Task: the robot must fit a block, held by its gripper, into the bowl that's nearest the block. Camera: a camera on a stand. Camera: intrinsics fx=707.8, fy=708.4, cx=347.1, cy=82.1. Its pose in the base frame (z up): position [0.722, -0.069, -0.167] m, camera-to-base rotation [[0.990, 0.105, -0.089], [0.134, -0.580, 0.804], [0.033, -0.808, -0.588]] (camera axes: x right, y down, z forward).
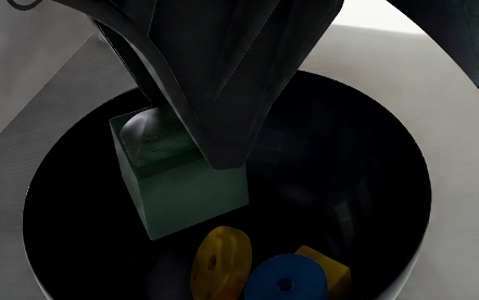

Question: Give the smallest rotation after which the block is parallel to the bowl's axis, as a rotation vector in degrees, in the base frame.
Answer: [0, 1, 0]
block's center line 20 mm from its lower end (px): (178, 152)
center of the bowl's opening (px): (233, 177)
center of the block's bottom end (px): (185, 191)
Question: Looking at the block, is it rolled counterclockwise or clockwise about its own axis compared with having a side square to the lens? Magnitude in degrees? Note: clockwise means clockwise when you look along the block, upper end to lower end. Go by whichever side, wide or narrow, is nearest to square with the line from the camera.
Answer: 13° counterclockwise
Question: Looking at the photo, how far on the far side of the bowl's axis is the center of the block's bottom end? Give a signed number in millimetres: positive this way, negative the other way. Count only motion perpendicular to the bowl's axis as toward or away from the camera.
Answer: -25.9
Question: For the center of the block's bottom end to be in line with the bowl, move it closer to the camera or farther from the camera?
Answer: farther
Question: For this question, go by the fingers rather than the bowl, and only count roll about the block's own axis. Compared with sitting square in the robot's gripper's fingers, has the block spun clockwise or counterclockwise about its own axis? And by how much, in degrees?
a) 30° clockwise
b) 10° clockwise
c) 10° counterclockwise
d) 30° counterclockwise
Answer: b
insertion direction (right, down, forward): [-0.03, 0.81, 0.59]
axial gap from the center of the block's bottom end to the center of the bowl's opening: 20.6 mm
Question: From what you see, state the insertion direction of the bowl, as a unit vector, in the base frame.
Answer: [0.00, 0.00, -1.00]
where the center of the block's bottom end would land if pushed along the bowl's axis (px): (190, 228)
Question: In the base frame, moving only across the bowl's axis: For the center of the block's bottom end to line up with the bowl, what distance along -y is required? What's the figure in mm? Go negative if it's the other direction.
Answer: -31.3
